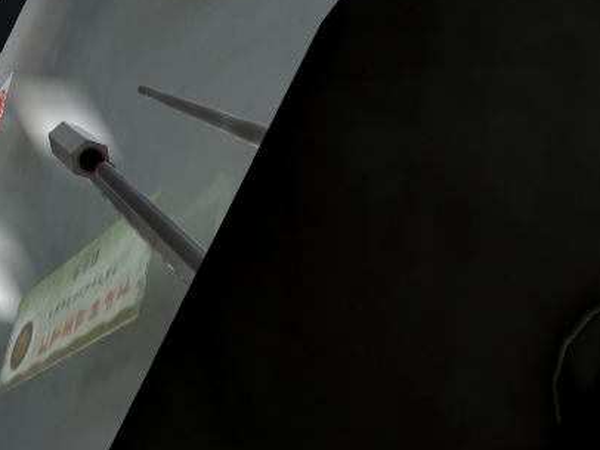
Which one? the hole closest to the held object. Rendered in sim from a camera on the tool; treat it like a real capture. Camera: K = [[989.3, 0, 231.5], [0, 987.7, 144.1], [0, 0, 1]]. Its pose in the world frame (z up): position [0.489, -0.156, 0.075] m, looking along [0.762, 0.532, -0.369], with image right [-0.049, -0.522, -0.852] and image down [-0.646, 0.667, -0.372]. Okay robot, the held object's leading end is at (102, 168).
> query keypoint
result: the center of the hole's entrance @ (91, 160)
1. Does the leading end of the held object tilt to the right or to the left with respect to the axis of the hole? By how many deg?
left, 7.8 deg
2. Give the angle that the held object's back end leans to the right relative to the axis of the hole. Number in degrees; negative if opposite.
7.8
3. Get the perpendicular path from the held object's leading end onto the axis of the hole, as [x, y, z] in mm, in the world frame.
[-0.1, 0.2, -0.2]
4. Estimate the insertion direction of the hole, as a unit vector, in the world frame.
[0.82, 0.57, 0.00]
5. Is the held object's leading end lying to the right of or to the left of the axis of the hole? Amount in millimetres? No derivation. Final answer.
0 mm
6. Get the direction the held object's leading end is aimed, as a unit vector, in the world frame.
[0.86, 0.48, 0.19]
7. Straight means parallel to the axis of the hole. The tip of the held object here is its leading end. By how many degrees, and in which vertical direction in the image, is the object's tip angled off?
9.7° up
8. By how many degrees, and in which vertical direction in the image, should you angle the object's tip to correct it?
9.7° down
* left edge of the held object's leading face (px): (94, 169)
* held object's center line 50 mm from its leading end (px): (181, 243)
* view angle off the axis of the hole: 15.2 deg
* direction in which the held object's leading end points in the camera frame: [-0.46, -0.31, 0.84]
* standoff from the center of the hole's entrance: 15 mm
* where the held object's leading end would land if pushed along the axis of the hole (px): (90, 159)
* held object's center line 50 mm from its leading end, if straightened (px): (152, 209)
